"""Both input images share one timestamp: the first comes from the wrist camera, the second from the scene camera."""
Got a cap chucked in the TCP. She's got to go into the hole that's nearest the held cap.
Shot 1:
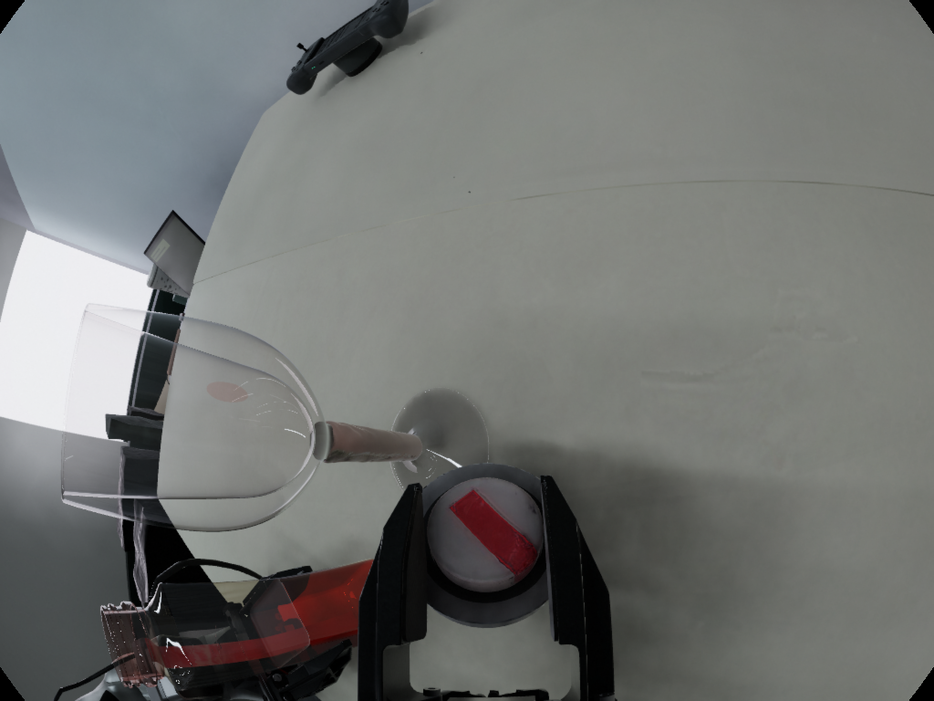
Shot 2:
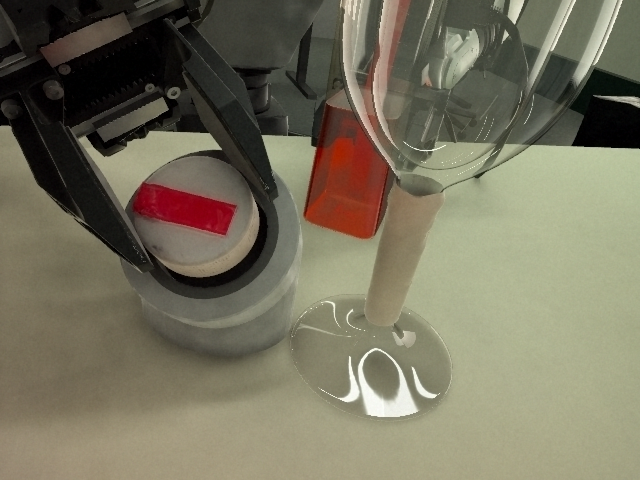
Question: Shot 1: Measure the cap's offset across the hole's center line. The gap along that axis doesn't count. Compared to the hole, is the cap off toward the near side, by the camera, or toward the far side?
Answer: Toward the near side, 1.9 mm.
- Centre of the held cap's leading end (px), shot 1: (486, 540)
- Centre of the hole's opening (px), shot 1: (486, 537)
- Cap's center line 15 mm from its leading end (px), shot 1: (484, 526)
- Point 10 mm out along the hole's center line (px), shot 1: (485, 529)
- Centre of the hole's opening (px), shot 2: (208, 229)
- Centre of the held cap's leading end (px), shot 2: (203, 223)
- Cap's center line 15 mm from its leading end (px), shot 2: (192, 207)
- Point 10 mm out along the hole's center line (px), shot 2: (201, 219)
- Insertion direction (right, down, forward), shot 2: [0.02, 0.31, 0.95]
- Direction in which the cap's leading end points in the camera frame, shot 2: [-0.01, 0.31, 0.95]
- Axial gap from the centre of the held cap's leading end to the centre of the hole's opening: 2.7 mm
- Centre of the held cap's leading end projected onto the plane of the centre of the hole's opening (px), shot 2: (205, 225)
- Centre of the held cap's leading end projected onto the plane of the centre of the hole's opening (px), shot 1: (486, 542)
